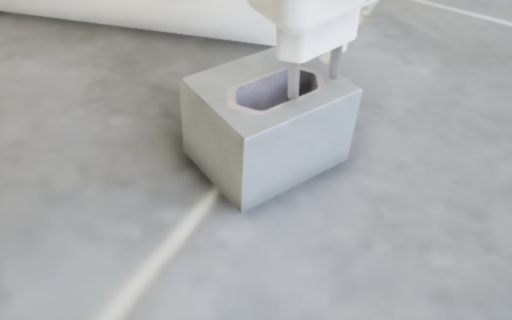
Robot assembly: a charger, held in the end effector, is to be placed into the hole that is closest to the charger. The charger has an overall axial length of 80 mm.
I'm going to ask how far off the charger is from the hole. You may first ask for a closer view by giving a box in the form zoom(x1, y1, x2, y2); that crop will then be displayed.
zoom(160, 0, 460, 300)
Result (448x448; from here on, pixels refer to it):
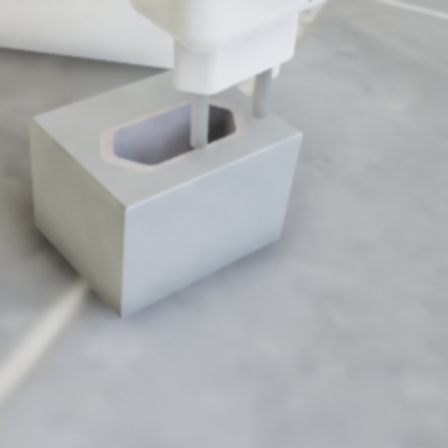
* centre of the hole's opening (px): x=175, y=132
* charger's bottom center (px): x=230, y=128
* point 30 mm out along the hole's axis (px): x=186, y=11
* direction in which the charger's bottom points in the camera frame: [0.03, 0.70, 0.71]
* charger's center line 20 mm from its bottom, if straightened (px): x=241, y=51
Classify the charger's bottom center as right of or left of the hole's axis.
right
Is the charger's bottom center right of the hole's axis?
yes
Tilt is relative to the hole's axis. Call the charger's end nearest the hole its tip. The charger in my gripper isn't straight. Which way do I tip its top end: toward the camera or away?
Away from the camera.
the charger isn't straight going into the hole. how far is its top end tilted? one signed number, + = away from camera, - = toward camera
-4°
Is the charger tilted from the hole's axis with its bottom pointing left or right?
right
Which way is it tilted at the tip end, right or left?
right
